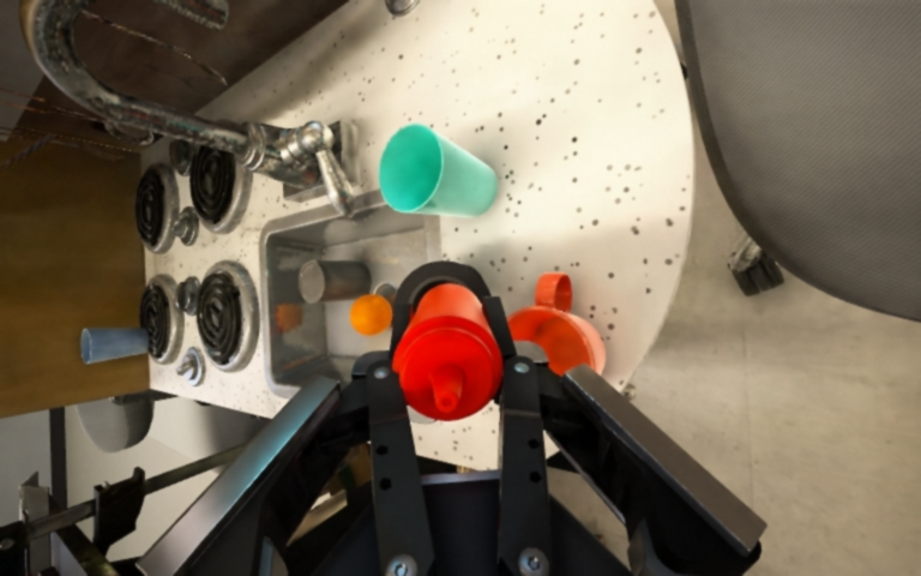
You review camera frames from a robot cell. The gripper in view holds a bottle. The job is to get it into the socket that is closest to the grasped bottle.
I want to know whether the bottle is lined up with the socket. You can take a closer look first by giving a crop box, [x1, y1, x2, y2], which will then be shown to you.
[350, 220, 560, 430]
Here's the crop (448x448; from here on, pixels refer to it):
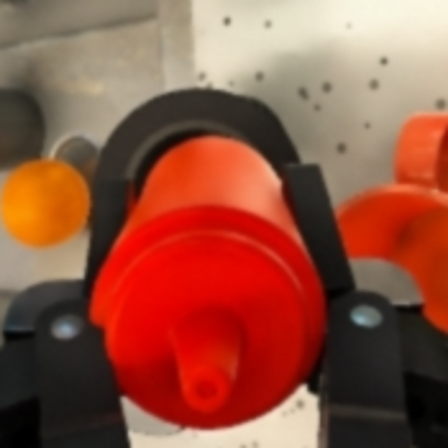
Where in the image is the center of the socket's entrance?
(199, 195)
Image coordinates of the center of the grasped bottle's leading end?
(212, 203)
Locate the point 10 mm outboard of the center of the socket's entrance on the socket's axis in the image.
(201, 199)
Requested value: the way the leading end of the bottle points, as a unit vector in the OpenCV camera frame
[-0.09, -0.15, 0.98]
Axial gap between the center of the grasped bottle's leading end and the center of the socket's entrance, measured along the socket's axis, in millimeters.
Unclear from nearly end-on: probably 13 to 36 mm. A look from the side would settle it.
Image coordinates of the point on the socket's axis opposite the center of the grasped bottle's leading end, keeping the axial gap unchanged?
(202, 201)
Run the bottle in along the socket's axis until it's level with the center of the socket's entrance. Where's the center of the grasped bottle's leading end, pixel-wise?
(209, 197)
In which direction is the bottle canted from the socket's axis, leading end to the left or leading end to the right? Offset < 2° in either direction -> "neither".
neither
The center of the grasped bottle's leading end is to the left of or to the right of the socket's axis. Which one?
Right
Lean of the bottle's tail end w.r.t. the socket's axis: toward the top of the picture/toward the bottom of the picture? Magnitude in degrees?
Down, 7°
